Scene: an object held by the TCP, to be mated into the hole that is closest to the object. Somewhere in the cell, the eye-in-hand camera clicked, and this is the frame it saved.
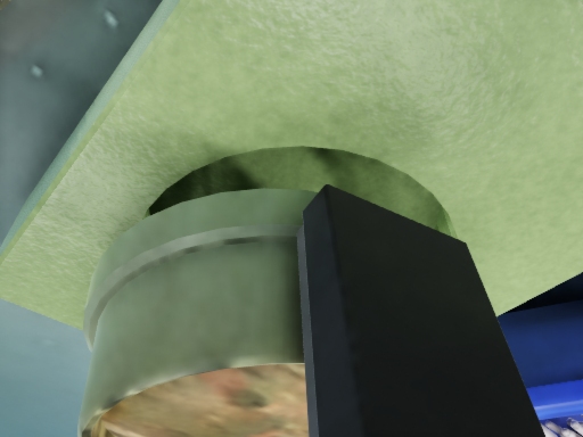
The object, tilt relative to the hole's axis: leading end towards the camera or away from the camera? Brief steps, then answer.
If it were straight, the object would be seen about 53° from end-on
It's seen about 57° from end-on
Its rear end leans 57 - 53 = 4° away from the camera, so its leading end points towards the camera
So: Towards

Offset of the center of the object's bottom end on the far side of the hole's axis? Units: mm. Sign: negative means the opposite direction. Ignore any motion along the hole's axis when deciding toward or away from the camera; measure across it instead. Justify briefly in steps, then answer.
Leading end at [265, 303], hole at [295, 277]
Gap along the axis ≈ 7.2 mm
Pushed straight in, it lands at [266, 278]
Its miss has a component of 1.7 px away from the camera
Scale that way ≈ 2.74 px/mm
Offset = 1.7 / 2.74 = 0.6 mm
So: 0.6

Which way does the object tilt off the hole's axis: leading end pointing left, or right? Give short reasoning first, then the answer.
Leading end at [265, 303]
20 mm back along its center line: [268, 388]
If it were straight, that would be at [262, 386]
The difference has a component of 6.4 px right
At about 5.08 px/mm, that's 6.4 / 5.08 = 1.3 mm
Its rear end leans asin(1.3 / 20) = 4° that way, so its leading end points left
So: Left

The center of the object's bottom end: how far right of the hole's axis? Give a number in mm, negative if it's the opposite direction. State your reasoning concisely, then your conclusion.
Leading end at [265, 303], hole at [295, 277]
Gap along the axis ≈ 7.2 mm
Pushed straight in, it lands at [266, 278]
Its miss has a component of 29.5 px left
Scale that way ≈ 4.27 px/mm
Offset = 29.5 / 4.27 = 6.9 mm
So: -6.9
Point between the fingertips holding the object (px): [264, 351]
